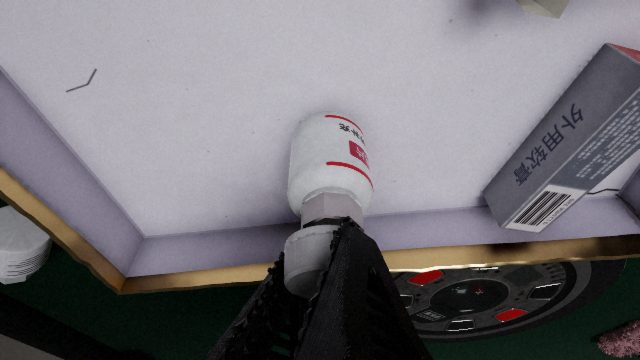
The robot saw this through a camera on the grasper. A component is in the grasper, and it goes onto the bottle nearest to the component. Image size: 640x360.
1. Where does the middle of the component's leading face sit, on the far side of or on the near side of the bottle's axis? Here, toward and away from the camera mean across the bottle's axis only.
Far side
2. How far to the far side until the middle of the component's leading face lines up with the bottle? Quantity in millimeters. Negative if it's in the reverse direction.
-1.8
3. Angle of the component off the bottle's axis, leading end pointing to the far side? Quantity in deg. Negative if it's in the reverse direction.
-6
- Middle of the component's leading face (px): [325, 245]
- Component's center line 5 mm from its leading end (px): [325, 258]
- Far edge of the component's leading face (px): [325, 263]
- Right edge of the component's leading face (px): [365, 244]
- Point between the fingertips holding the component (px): [327, 246]
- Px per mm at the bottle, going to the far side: 1.6
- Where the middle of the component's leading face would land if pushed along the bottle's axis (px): [325, 238]
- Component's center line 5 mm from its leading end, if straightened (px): [325, 257]
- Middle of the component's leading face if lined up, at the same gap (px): [332, 242]
